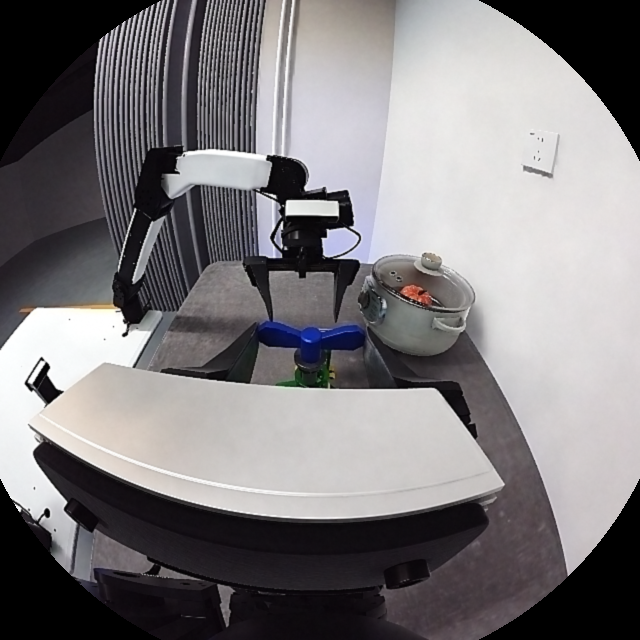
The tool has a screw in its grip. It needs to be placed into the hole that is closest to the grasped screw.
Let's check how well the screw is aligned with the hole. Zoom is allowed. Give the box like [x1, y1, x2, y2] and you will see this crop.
[280, 330, 380, 430]
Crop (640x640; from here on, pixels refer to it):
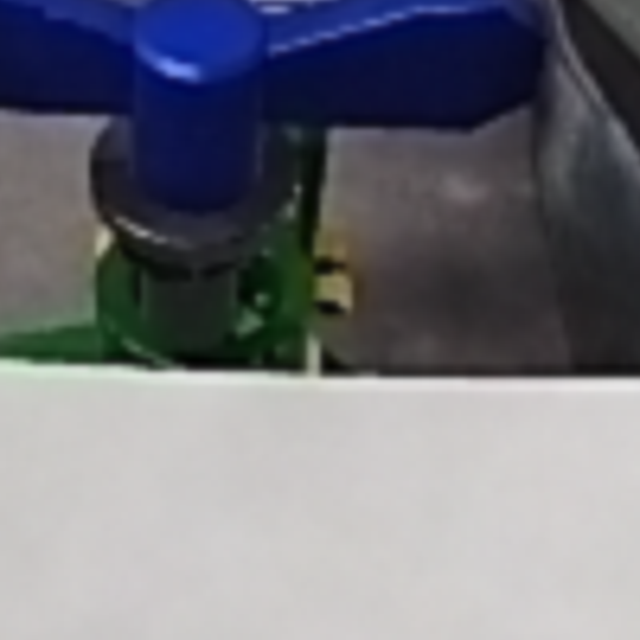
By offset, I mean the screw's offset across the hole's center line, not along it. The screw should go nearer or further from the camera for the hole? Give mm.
Further, 10.4 mm.
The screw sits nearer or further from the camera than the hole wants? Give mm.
Nearer, 10.4 mm.
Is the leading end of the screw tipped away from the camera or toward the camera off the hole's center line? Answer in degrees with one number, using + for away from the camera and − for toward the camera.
1
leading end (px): [187, 320]
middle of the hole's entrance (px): [205, 280]
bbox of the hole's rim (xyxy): [130, 224, 279, 340]
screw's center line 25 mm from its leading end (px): [193, 194]
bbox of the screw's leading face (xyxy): [141, 283, 234, 357]
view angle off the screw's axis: 36°
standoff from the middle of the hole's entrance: 4.8 mm
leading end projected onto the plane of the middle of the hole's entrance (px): [186, 341]
